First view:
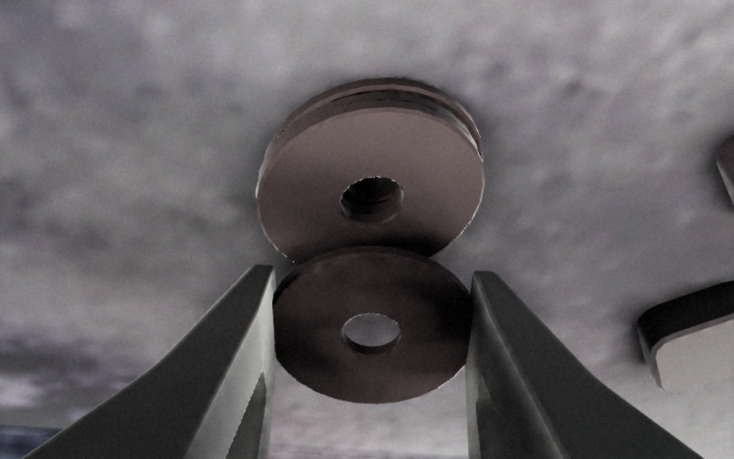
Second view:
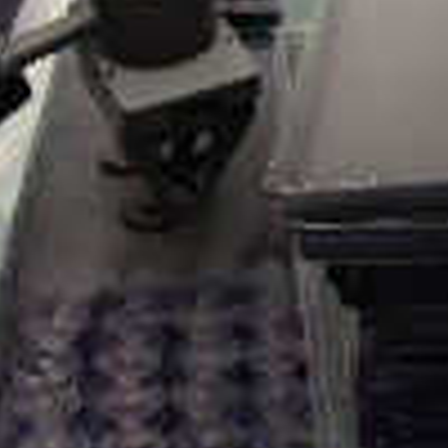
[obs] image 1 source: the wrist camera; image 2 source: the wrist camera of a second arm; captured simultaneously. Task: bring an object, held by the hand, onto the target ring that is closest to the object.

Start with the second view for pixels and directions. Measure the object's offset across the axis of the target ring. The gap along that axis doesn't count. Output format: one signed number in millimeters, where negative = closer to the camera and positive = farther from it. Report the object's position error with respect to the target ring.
5.6
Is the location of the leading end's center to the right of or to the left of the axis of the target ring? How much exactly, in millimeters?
right, 18.5 mm
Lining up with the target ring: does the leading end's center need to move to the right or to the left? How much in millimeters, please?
left, 18.5 mm
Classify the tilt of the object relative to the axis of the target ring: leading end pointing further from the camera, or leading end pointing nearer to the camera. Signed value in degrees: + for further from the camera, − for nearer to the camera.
11
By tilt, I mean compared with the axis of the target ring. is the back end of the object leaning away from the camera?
no
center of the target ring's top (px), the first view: [372, 202]
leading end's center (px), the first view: [371, 324]
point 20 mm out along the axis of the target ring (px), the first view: [399, 326]
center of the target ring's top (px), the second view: [148, 209]
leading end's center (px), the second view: [184, 195]
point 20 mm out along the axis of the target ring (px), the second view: [147, 175]
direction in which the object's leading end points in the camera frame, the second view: [0.05, 0.81, 0.59]
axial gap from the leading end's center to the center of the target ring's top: 4.6 mm
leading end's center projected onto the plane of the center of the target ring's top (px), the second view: [184, 203]
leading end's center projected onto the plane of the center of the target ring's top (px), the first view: [367, 299]
